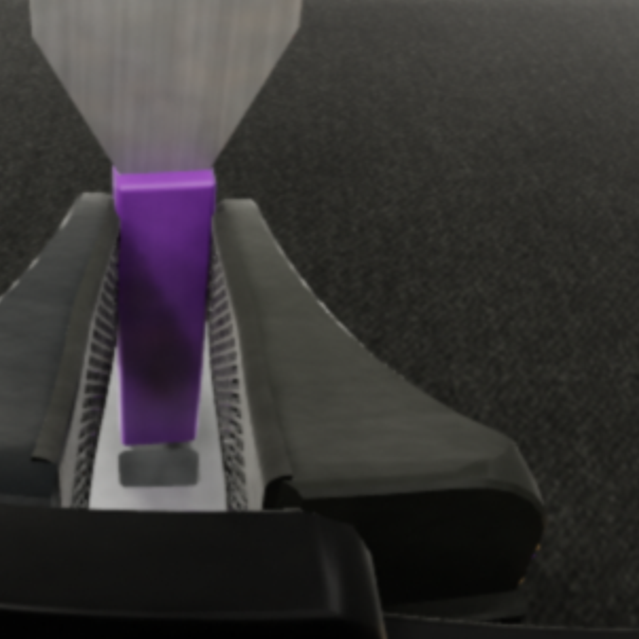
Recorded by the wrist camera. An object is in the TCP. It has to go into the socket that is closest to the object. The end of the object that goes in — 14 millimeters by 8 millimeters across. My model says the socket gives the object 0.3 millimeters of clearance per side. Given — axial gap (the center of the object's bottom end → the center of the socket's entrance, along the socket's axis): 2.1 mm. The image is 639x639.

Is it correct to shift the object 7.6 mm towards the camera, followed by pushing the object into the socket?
Not yet. Tilt the object's upper end 4 deg away from the camera, pivoting on its bottom. Turn it 4 deg clockwise, as seen from its upper end. Then make that move, and slide it straight in.

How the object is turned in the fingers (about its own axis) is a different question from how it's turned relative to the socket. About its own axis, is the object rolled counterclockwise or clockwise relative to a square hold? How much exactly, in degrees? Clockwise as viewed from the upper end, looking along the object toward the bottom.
counterclockwise, 7 deg
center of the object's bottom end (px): (157, 429)
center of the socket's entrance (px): (159, 468)
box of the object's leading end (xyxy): [118, 409, 197, 449]
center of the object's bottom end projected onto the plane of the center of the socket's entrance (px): (157, 436)
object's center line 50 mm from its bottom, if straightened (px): (156, 217)
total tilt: 4 deg
